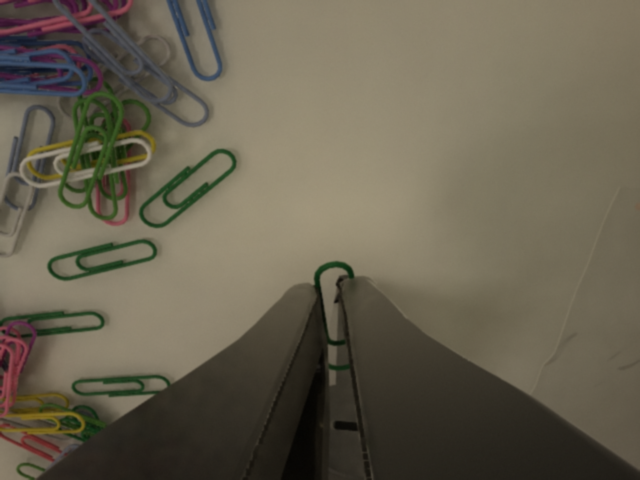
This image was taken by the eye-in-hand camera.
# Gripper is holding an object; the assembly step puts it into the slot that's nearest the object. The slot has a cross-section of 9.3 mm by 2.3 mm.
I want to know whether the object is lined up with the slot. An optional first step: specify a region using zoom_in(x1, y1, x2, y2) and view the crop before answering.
zoom_in(240, 240, 480, 480)
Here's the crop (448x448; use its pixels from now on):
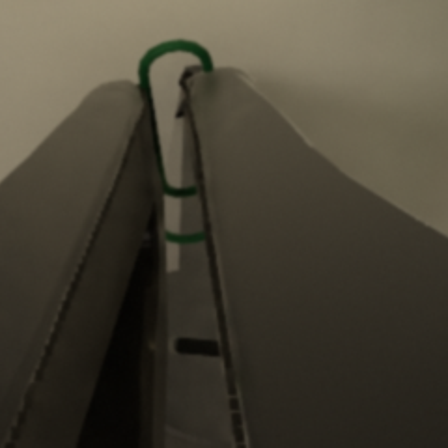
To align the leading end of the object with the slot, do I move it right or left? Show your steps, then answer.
Leading end at (193, 241), slot at (214, 348)
Gap along the axis ≈ 12.7 mm
Pushed straight in, it lands at (177, 317)
Its miss has a component of 43.8 px left
Scale that way ≈ 8.83 px/mm
Offset = 43.8 / 8.83 = 5.0 mm
Final answer: right
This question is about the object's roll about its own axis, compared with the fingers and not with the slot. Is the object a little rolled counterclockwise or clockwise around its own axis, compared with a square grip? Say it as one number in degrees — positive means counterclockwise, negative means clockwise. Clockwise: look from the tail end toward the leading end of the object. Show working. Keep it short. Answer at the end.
Across its leading end, its midline runs from (165, 246) to (221, 236)
Square in the fingers, that would run from (165, 243) to (222, 239)
So it's rolled about 6° counterclockwise
Final answer: +6
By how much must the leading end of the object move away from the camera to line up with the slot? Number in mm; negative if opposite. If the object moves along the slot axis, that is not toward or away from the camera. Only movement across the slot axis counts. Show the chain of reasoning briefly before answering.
Leading end at (193, 241), slot at (214, 348)
Gap along the axis ≈ 12.7 mm
Pushed straight in, it lands at (177, 317)
Its miss has a component of 20.3 px away from the camera
Scale that way ≈ 6.97 px/mm
Offset = 20.3 / 6.97 = 2.9 mm
Final answer: -2.9
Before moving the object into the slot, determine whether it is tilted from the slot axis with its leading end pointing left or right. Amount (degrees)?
11° right
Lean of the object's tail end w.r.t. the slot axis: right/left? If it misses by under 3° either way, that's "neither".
left
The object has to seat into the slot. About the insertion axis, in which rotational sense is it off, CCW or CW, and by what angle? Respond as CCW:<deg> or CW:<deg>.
CCW:8
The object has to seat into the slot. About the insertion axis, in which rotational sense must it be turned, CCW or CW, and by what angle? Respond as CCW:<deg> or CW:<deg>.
CW:8
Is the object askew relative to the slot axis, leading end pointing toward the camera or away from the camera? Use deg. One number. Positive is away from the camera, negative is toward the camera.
+12
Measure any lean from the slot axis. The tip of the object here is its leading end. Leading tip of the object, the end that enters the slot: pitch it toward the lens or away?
Toward the lens
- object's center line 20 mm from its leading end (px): (177, 123)
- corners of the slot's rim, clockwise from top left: (173, 336), (254, 343), (256, 360), (173, 353)
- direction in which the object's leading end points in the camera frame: [0.11, 0.71, 0.69]
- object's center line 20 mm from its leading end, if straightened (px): (224, 101)
